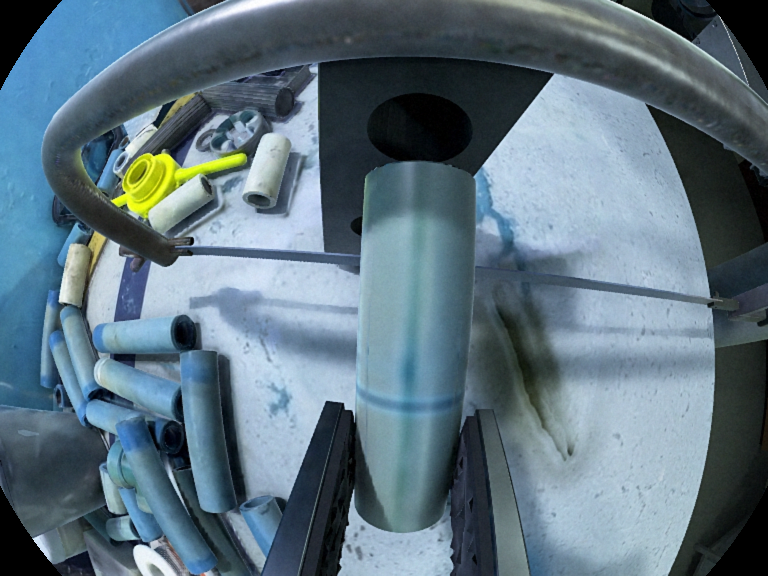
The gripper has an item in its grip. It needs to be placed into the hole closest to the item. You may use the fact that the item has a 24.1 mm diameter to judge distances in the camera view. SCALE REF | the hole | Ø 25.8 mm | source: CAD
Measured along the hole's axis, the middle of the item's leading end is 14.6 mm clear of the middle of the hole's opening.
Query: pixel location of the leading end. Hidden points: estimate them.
x=420, y=181
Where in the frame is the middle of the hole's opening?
x=419, y=132
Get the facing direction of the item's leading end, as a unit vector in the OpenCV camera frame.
[0.05, -1.00, -0.03]
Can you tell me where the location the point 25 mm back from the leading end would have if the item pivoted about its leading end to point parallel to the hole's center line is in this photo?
x=416, y=292
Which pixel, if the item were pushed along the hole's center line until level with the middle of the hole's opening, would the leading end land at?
x=421, y=133
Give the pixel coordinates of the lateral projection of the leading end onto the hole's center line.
x=418, y=180
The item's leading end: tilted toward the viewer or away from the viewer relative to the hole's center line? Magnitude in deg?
Toward, 15°
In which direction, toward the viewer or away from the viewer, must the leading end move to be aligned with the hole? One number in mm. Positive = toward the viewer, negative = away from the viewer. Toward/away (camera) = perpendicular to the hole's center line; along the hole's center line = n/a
0.2
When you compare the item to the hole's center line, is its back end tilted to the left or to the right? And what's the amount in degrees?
0°
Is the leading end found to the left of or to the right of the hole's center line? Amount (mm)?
Right, 0.4 mm
